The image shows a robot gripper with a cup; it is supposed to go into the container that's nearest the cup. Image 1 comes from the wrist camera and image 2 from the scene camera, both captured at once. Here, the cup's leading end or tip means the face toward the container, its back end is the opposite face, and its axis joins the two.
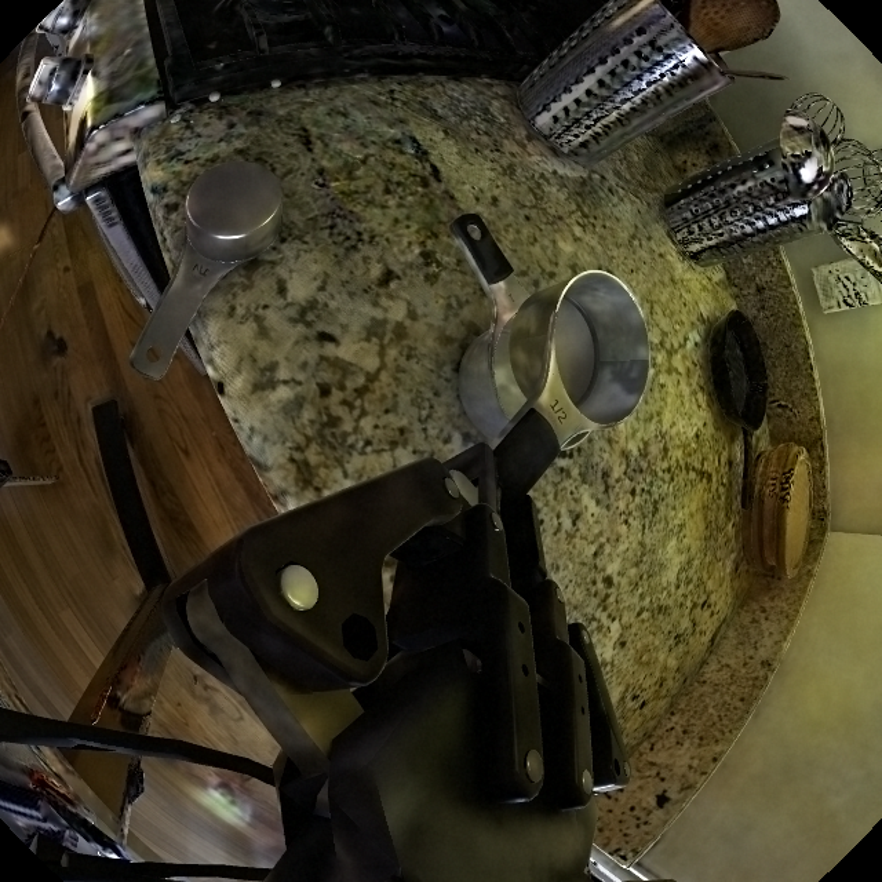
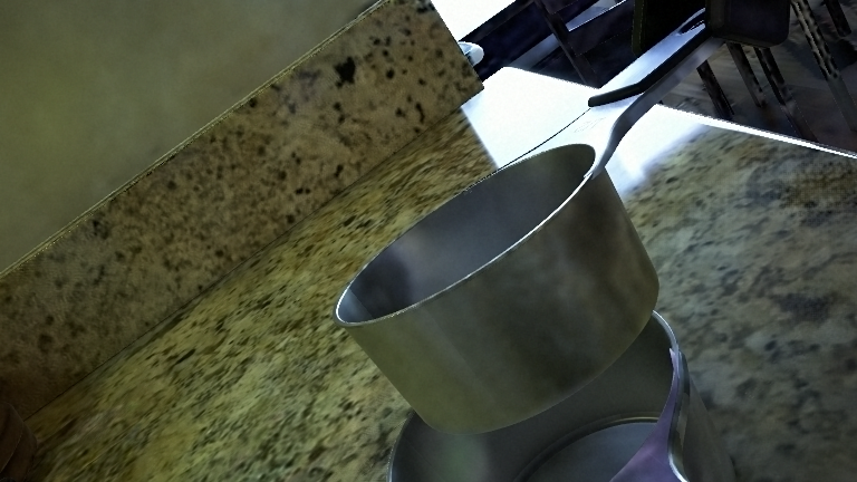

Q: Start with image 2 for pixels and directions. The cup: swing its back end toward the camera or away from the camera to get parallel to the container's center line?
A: toward
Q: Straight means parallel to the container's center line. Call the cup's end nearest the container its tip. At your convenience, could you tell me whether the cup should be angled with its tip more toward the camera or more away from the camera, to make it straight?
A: Away
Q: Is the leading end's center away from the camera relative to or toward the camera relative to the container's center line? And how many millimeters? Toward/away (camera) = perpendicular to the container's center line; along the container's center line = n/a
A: toward, 14.0 mm
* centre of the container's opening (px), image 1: [554, 375]
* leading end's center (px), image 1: [556, 352]
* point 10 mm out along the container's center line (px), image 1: [566, 372]
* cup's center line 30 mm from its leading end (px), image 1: [601, 348]
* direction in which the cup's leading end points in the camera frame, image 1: [-0.47, -0.11, 0.88]
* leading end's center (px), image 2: [538, 346]
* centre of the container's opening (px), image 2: [522, 408]
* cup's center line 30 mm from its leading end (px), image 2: [472, 244]
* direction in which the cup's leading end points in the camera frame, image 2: [0.54, 0.81, 0.23]
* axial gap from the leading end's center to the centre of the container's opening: 21.0 mm
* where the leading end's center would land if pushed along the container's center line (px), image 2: [580, 407]
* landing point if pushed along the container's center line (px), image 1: [531, 359]
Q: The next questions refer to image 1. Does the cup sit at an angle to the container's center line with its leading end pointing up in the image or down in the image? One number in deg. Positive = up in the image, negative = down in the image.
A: 8.0
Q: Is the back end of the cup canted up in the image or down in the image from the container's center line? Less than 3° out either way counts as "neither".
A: down
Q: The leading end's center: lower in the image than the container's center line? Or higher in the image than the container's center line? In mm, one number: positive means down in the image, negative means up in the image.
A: -12.0
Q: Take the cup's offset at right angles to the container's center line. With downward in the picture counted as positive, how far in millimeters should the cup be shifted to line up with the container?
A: +12.0 mm
